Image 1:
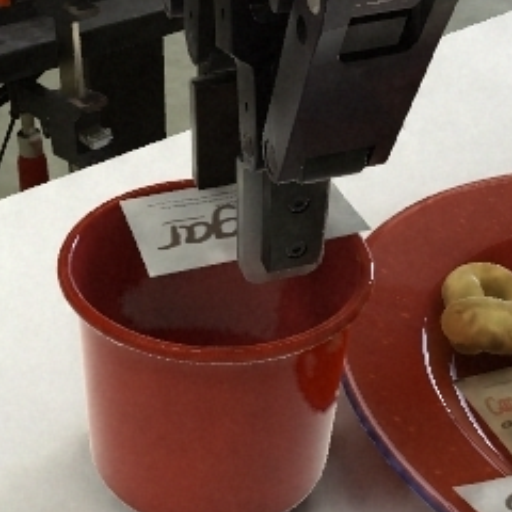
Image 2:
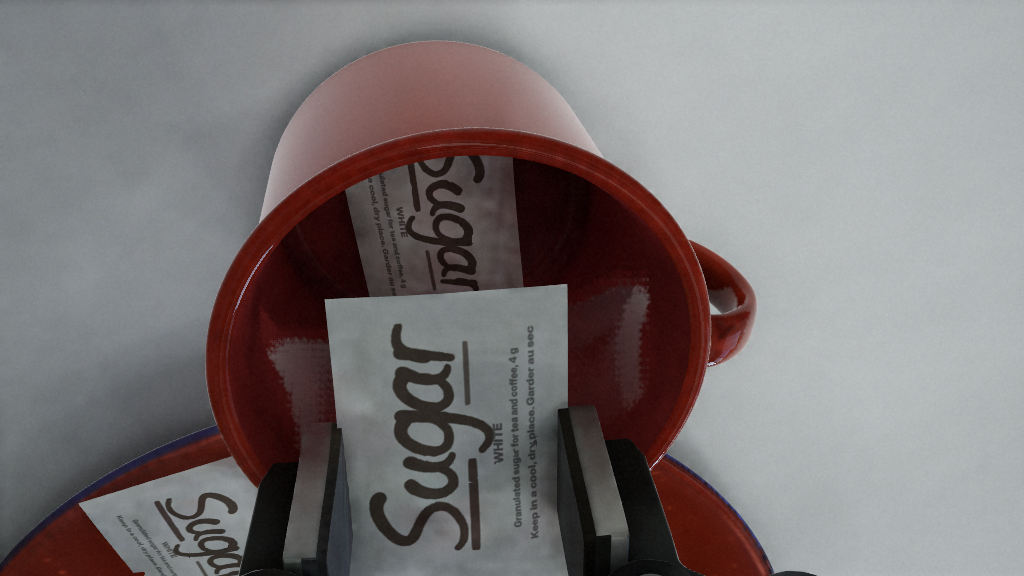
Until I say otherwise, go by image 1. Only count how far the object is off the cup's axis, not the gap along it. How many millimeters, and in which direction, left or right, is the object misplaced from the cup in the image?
4.5 mm, right
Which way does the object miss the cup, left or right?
right
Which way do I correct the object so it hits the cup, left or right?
left
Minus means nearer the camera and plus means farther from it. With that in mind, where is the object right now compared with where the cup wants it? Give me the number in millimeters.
-1.8 mm
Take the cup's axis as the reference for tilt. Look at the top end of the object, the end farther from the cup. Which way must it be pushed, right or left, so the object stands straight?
Right
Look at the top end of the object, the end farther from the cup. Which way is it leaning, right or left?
Left
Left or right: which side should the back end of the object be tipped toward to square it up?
Right
